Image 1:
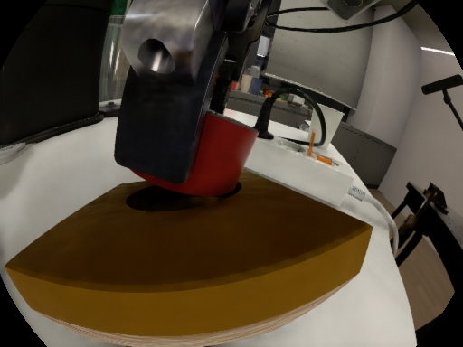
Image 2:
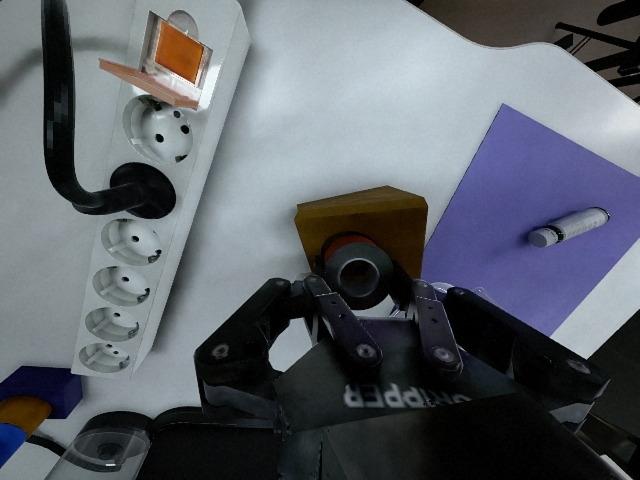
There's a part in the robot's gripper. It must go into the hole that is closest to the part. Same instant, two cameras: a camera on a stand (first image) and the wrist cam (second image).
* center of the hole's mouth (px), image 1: (183, 190)
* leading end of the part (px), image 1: (178, 162)
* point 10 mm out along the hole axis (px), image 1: (180, 168)
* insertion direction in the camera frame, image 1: [0.08, 0.98, 0.17]
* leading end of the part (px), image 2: (352, 265)
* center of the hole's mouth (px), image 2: (349, 255)
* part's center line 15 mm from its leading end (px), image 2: (355, 272)
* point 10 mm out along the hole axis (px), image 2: (349, 263)
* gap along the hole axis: 12.9 mm
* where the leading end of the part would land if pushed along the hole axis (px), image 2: (353, 255)
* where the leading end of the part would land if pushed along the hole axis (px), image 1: (182, 191)

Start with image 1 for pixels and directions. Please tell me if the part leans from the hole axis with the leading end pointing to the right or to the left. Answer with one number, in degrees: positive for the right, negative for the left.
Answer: -23.2

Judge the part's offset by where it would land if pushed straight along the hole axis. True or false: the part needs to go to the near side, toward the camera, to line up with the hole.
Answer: False

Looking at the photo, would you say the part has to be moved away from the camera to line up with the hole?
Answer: Yes

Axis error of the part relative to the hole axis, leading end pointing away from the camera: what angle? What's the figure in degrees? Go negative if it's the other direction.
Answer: 17.6

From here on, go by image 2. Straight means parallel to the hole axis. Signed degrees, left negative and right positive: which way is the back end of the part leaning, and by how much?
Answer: +9.8°

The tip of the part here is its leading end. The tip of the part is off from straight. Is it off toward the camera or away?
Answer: away

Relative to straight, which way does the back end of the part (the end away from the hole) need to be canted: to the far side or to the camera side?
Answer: Far side
